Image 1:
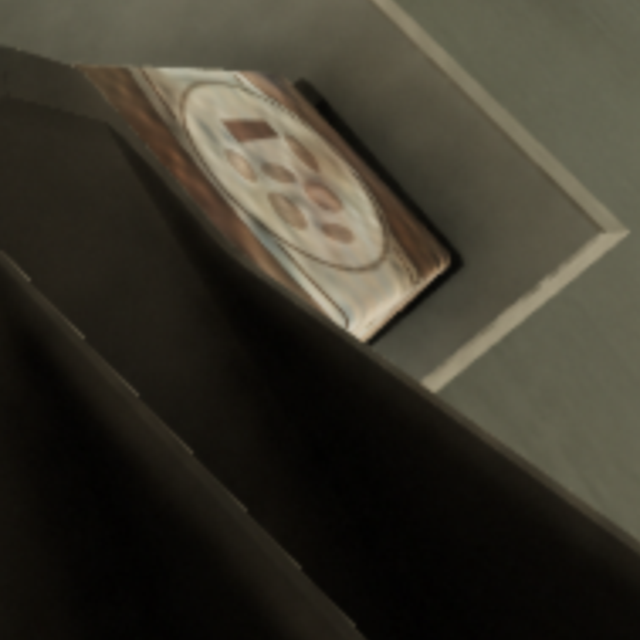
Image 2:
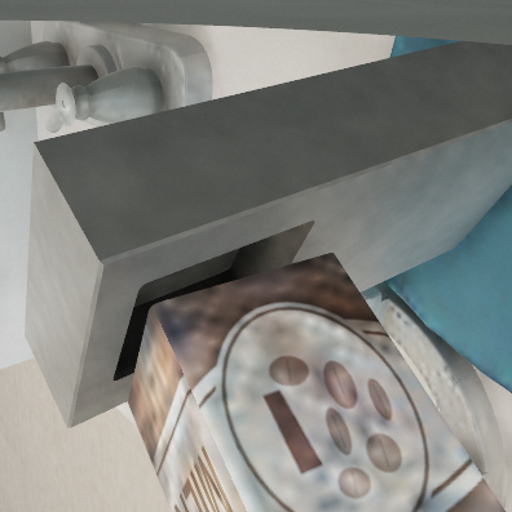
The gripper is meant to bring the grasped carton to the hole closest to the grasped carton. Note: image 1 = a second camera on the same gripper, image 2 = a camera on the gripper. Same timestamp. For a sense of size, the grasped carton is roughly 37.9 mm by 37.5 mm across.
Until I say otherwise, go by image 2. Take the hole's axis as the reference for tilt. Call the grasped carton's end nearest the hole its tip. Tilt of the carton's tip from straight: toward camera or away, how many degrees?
Away, 6°
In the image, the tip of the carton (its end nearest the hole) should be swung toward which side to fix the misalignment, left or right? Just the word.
left
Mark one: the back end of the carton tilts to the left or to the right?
left
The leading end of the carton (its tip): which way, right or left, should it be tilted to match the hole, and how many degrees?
Left, 4°
